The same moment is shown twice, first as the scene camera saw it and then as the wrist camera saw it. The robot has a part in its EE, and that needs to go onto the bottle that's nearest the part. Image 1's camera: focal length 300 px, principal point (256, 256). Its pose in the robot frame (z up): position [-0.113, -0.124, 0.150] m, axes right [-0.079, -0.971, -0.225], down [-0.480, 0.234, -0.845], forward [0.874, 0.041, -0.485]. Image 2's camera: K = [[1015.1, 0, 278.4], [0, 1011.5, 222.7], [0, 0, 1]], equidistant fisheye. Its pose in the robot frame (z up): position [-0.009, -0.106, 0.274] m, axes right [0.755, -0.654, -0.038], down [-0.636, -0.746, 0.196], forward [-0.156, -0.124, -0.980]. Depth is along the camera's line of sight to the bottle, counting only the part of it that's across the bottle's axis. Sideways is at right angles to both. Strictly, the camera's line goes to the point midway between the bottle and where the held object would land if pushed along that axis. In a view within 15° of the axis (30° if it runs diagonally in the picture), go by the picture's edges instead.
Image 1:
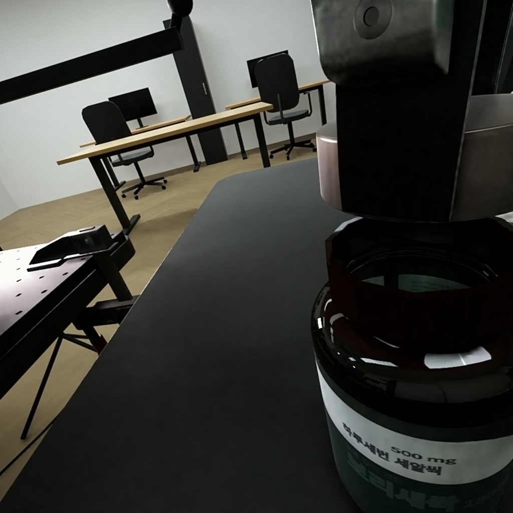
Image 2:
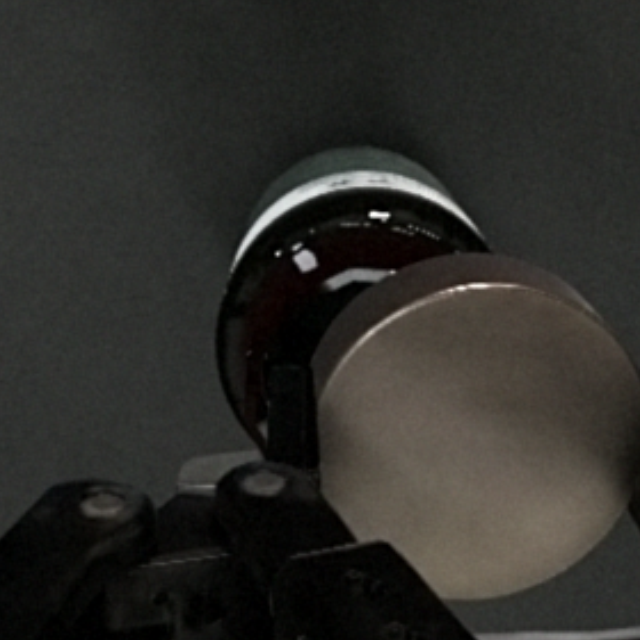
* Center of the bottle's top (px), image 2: (377, 398)
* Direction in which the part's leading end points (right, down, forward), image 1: [0.17, 0.86, 0.49]
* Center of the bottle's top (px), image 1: (414, 240)
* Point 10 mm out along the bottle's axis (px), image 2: (380, 419)
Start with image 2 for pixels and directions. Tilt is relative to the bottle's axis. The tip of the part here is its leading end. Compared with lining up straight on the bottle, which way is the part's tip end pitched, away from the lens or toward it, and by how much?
Toward the lens, 3°
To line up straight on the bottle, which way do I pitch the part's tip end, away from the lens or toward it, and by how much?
Away from the lens, 3°
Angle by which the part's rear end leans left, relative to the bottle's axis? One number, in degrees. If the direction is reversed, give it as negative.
-1
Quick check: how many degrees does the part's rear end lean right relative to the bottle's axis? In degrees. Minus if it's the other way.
1
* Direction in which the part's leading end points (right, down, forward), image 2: [0.00, -0.23, 0.97]
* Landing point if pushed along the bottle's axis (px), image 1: (416, 217)
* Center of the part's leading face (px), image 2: (463, 408)
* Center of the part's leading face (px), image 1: (417, 182)
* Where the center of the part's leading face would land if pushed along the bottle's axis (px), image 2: (454, 385)
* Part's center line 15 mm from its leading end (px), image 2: (478, 447)
